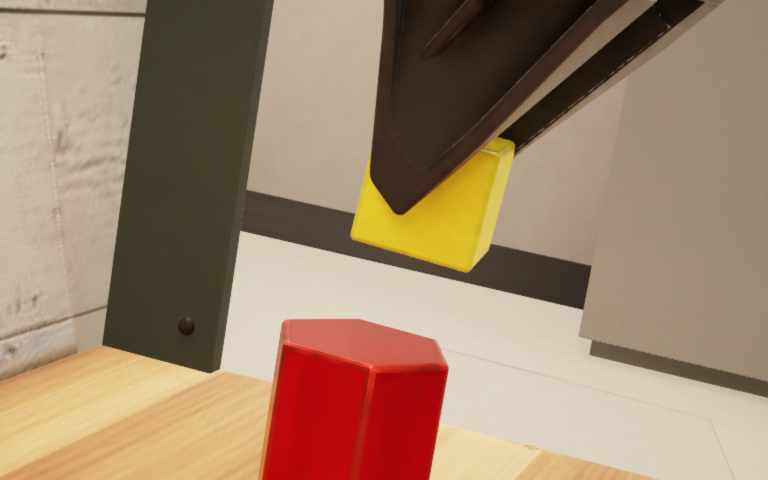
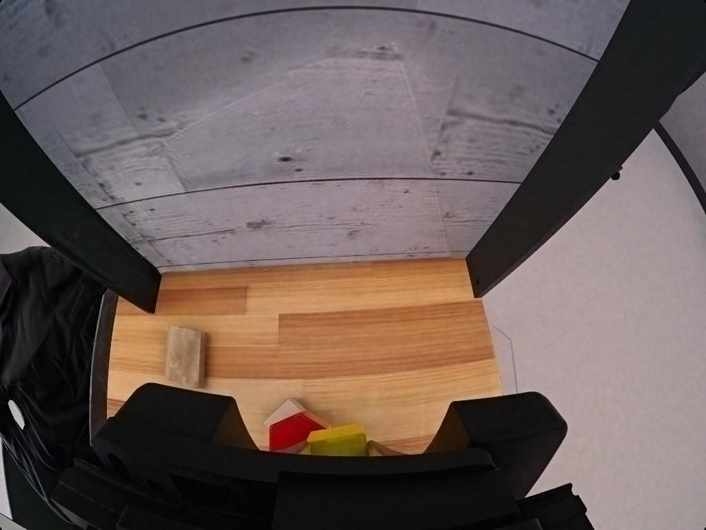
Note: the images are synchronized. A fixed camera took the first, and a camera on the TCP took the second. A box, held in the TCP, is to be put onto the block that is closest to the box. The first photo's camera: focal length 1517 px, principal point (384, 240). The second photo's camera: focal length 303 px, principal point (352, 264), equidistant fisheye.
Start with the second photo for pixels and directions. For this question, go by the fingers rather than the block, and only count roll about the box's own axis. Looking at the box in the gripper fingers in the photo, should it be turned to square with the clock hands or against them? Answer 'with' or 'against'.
with
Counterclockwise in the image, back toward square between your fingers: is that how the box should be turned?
No
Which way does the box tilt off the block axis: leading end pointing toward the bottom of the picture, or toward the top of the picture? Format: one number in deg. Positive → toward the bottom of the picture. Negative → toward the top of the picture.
-5
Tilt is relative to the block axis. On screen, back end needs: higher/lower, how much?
Higher, 5°
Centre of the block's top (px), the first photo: (363, 340)
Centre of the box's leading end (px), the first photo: (420, 246)
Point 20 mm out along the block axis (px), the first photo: (377, 255)
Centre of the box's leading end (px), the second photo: (340, 451)
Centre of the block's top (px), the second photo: (298, 444)
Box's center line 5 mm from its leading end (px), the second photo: (340, 453)
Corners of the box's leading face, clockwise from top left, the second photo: (310, 431), (361, 422), (371, 469), (320, 478)
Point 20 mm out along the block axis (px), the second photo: (293, 450)
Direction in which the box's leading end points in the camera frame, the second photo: [-0.04, 0.34, 0.94]
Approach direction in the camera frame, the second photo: [-0.04, 0.42, 0.91]
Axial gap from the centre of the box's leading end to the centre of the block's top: 1.90 cm
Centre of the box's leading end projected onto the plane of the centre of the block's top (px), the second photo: (340, 446)
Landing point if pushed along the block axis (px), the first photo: (407, 322)
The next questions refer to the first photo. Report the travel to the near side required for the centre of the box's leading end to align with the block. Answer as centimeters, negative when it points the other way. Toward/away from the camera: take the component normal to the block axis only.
2.45
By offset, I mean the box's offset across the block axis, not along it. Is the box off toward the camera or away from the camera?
away from the camera
